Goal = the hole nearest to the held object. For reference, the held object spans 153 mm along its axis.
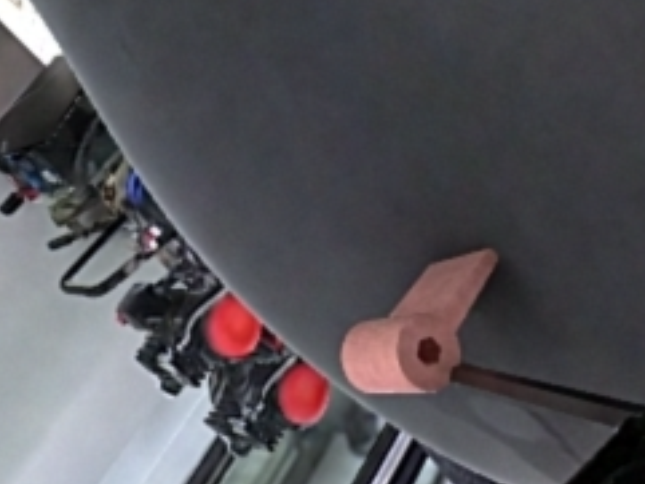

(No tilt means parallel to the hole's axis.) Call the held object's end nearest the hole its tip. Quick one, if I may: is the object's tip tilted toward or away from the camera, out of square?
Away
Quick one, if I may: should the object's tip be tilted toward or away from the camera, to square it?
Toward
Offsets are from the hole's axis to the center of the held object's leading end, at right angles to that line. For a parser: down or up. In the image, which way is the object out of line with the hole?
down
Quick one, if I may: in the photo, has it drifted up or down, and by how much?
Down, 5.5 mm
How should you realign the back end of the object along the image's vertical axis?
Tilt it up
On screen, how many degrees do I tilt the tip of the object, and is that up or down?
7°, down
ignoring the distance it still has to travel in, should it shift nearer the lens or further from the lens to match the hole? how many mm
nearer the lens, 6.4 mm
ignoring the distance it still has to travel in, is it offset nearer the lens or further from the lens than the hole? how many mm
further from the lens, 6.4 mm
